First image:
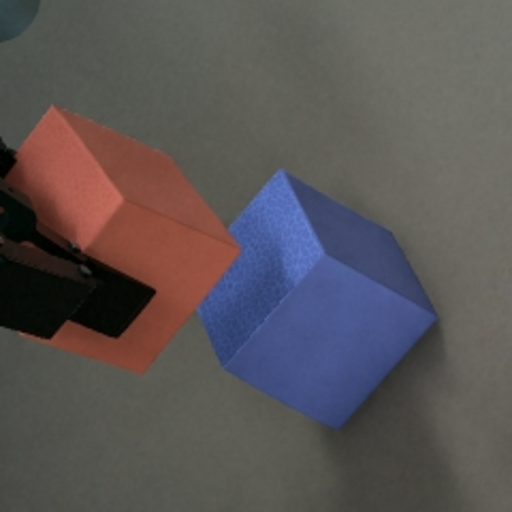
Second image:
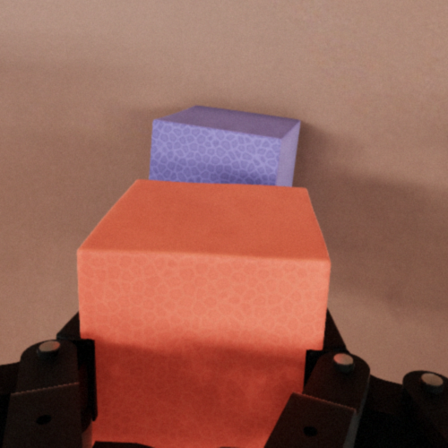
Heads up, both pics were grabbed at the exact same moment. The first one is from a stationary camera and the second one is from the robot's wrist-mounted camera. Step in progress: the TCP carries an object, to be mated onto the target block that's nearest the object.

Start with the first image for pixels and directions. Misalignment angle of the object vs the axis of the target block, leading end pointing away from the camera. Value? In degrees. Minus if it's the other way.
+11
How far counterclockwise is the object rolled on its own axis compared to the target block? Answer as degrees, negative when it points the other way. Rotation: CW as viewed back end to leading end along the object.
+4
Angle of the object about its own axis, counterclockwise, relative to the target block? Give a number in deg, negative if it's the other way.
+4
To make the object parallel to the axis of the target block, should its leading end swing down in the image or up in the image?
Down
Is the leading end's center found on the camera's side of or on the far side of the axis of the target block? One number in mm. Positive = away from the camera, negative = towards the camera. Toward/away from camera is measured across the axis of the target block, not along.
-14
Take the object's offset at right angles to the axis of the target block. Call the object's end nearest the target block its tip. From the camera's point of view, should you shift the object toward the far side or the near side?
The far side
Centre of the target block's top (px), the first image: (250, 266)
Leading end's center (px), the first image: (157, 266)
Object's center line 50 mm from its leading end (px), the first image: (56, 225)
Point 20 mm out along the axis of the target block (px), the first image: (211, 243)
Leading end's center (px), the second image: (218, 261)
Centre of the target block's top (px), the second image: (208, 193)
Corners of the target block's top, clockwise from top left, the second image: (151, 118), (282, 138), (265, 268), (142, 242)
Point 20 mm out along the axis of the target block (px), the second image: (193, 206)
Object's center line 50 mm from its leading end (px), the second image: (203, 343)
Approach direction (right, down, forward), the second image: [0.22, -0.21, 0.95]
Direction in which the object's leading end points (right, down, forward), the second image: [0.02, -0.24, 0.97]
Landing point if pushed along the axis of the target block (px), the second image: (246, 222)
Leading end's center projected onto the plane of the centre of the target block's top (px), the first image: (246, 314)
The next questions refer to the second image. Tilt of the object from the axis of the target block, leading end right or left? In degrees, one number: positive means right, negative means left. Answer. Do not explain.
-12
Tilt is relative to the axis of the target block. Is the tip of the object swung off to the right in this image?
No.
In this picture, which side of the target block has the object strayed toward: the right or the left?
It has strayed toward the right.
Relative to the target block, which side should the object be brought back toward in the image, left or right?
Left
